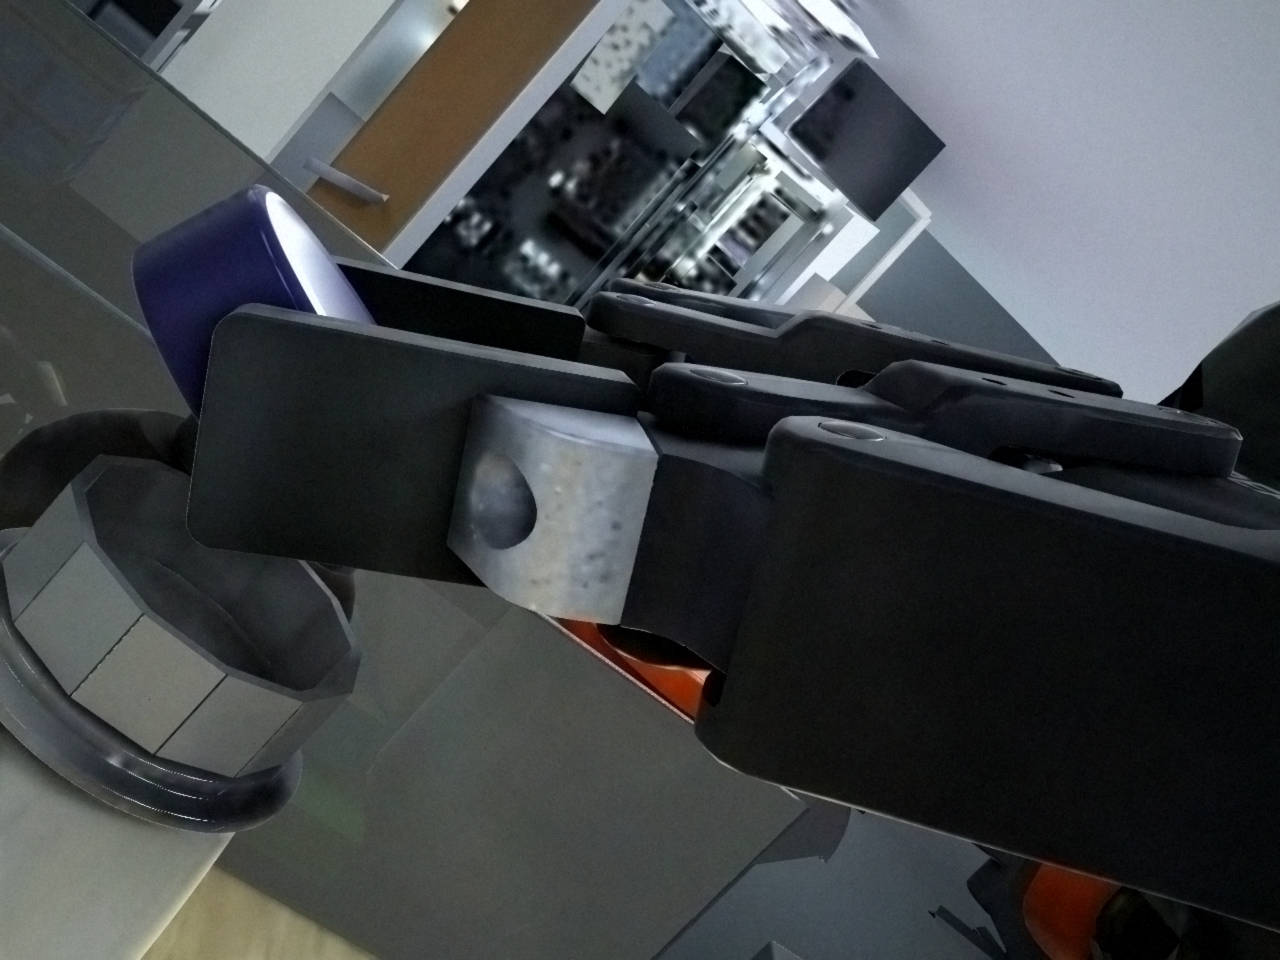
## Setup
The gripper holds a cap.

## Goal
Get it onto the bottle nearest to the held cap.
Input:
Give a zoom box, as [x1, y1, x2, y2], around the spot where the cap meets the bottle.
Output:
[0, 90, 730, 820]
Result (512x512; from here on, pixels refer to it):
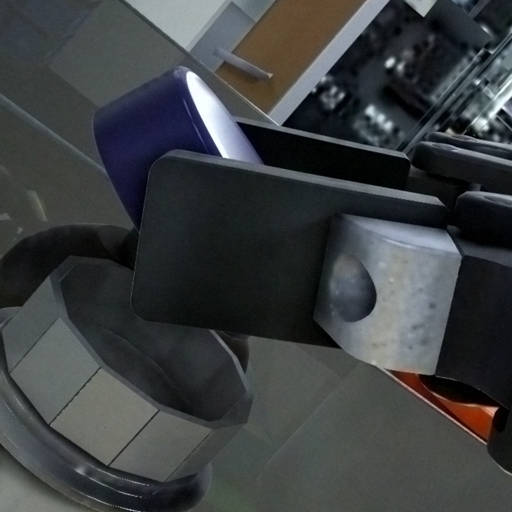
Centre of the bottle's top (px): (159, 338)
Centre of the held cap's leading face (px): (175, 226)
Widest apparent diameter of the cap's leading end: 274 px
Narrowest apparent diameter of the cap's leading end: 62 px
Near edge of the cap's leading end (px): (151, 253)
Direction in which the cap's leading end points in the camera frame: [-0.86, 0.51, 0.00]
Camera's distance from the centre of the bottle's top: 13.6 cm
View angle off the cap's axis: 77 deg
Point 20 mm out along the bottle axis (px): (248, 237)
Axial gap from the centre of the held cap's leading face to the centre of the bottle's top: 11 mm
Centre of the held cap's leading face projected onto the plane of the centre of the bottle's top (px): (132, 276)
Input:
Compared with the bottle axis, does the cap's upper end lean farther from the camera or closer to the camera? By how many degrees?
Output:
6 deg farther
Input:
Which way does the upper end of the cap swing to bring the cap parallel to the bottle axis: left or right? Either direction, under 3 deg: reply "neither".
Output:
Left
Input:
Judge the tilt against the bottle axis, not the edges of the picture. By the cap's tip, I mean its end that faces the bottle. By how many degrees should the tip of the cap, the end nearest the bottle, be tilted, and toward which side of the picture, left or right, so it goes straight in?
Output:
18° to the right
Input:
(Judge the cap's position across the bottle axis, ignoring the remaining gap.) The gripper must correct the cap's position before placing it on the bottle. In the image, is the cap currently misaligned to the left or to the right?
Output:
To the left
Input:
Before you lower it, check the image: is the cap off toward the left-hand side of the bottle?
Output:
Yes
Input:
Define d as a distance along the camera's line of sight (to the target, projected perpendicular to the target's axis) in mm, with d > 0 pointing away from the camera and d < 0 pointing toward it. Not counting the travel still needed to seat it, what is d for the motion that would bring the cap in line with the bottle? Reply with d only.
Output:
-12
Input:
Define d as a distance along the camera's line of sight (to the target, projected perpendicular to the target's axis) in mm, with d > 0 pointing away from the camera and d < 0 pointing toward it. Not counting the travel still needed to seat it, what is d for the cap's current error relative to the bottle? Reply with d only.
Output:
12
